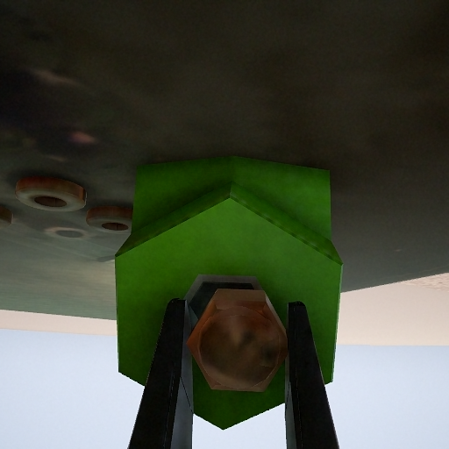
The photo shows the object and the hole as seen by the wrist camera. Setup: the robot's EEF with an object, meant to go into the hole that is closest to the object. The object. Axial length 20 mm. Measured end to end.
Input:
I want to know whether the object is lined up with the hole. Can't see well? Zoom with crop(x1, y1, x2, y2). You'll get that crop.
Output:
crop(100, 219, 330, 449)
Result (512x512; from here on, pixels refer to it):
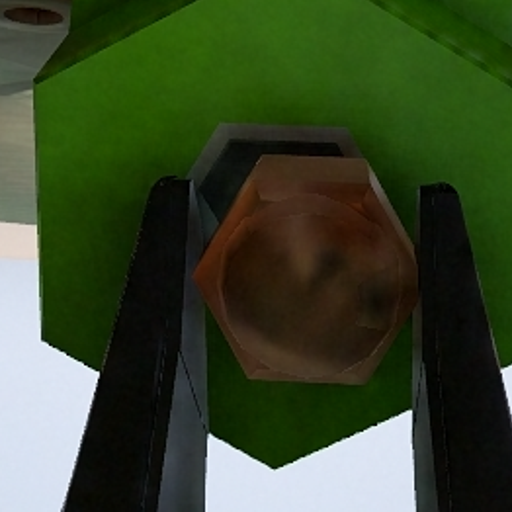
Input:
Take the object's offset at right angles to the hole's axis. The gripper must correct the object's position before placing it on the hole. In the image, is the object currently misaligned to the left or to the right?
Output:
To the right
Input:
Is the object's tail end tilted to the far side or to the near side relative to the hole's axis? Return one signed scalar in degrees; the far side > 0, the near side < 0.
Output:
-13
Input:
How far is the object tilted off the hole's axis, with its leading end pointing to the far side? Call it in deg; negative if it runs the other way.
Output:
13
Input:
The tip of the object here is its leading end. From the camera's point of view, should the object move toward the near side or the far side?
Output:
Toward the far side.
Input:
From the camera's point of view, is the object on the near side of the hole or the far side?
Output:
The near side.
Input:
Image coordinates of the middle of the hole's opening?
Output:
(281, 227)
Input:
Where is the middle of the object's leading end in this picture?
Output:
(311, 242)
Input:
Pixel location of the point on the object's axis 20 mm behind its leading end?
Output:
(308, 303)
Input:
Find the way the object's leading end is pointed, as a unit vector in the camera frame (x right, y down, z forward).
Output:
[0.04, -0.04, 1.00]
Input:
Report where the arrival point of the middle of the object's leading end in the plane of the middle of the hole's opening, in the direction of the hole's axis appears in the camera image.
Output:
(313, 205)
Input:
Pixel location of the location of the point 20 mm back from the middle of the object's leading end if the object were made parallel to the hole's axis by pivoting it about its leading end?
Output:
(308, 358)
